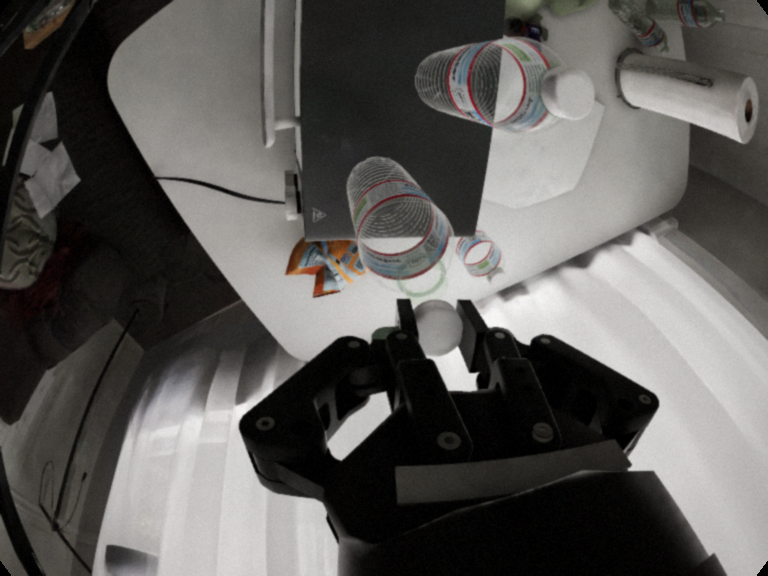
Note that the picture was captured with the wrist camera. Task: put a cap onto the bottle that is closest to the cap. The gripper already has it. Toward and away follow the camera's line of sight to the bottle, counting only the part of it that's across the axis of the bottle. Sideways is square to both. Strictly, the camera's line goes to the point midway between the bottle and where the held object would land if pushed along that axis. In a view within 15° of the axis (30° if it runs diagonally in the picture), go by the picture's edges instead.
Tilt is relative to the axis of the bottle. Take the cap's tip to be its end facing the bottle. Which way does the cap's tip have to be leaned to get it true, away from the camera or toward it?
Toward

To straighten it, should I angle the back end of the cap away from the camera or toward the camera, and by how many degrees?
Away from the camera, 19.9 degrees

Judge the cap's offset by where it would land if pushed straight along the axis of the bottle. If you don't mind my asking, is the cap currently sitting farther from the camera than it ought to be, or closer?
farther

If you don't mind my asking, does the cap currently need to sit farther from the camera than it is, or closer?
closer

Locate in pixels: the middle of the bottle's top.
[421, 276]

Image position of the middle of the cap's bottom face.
[433, 324]

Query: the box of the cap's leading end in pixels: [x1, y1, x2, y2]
[407, 299, 459, 348]

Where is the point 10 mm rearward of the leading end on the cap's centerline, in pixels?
[437, 332]

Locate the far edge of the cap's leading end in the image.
[442, 345]

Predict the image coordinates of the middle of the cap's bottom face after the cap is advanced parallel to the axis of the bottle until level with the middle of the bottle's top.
[421, 295]
